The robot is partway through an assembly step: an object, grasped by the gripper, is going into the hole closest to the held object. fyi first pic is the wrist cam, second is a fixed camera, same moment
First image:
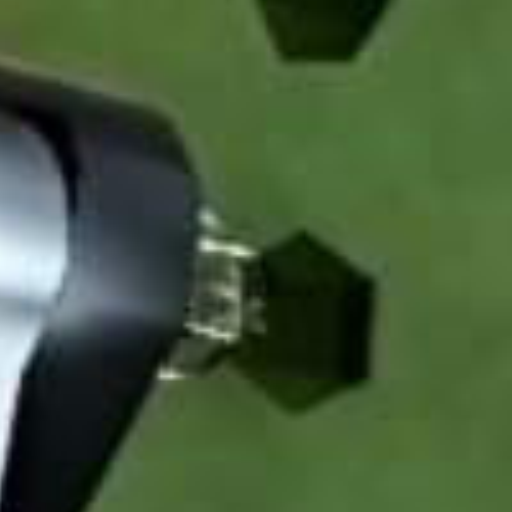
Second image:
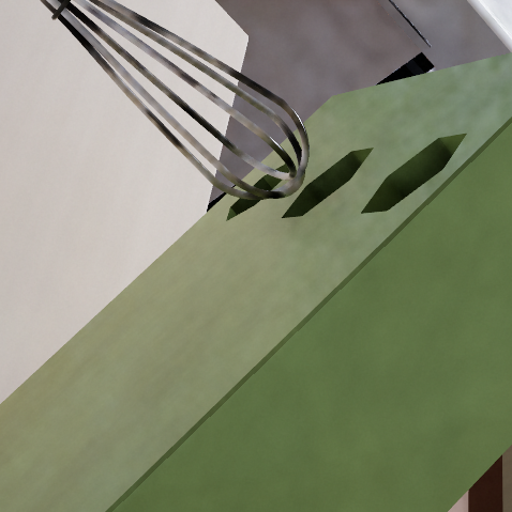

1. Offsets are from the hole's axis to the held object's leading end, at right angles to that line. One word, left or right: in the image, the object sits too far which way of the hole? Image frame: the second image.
left

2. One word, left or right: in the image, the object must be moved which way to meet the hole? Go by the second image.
right

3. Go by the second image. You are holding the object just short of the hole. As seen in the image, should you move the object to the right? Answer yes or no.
Yes

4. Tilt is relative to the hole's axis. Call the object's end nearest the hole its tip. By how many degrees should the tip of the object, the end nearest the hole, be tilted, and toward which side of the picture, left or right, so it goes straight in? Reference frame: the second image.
11.2° to the left

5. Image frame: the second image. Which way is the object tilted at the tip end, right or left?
Right
